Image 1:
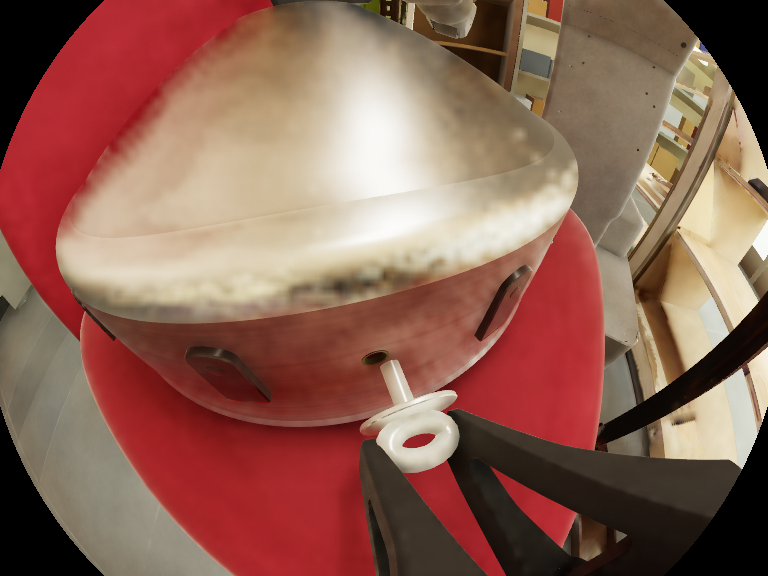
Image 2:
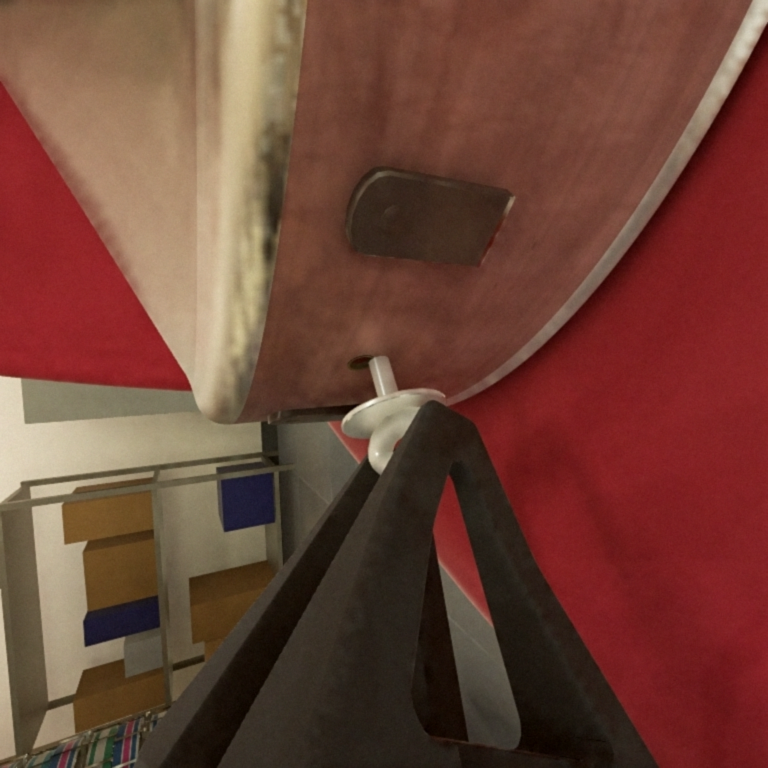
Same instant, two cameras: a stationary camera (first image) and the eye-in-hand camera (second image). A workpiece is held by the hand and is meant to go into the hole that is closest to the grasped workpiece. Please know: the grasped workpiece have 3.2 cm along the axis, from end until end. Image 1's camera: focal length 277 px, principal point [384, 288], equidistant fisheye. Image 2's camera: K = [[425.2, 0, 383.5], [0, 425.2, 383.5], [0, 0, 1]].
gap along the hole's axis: 1 mm
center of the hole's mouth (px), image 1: [375, 358]
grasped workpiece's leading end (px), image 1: [389, 364]
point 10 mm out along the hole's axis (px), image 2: [370, 396]
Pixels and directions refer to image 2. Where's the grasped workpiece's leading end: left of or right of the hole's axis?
right
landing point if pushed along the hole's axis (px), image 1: [387, 360]
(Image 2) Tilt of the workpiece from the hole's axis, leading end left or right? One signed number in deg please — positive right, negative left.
0
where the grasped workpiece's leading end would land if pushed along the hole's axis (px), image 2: [377, 356]
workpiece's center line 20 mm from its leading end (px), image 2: [398, 430]
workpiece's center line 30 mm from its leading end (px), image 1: [429, 463]
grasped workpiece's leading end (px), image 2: [378, 361]
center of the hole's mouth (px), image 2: [361, 363]
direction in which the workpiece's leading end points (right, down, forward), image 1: [-0.33, -0.73, 0.60]
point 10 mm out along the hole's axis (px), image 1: [387, 391]
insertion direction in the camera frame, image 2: [-0.25, -0.89, 0.39]
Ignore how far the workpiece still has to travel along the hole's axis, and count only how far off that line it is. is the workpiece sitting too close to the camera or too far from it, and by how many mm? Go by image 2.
too close to the camera, 2 mm
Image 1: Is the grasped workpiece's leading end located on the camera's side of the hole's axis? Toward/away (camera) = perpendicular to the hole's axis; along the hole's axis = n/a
no
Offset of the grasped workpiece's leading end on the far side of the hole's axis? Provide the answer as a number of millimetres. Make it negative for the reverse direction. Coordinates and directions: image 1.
+4
